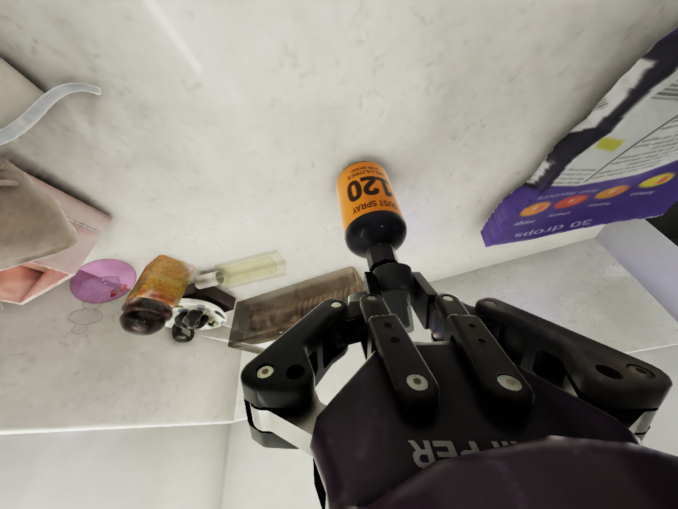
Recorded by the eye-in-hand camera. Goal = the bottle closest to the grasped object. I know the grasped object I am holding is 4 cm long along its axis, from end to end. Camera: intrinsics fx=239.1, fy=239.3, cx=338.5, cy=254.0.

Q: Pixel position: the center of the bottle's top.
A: (384, 267)
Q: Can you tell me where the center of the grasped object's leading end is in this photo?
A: (391, 271)
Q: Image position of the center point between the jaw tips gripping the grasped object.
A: (390, 284)
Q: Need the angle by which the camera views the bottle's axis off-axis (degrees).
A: 59°
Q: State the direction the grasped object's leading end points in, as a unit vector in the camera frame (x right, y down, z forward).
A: [-0.02, -0.87, 0.50]
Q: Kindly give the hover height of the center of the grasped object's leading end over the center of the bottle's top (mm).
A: 3.0 mm
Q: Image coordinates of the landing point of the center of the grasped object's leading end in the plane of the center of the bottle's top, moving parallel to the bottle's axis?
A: (390, 267)
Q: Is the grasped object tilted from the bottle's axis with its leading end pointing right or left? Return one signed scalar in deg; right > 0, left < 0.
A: 7
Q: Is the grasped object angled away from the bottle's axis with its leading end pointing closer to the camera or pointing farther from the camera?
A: Closer
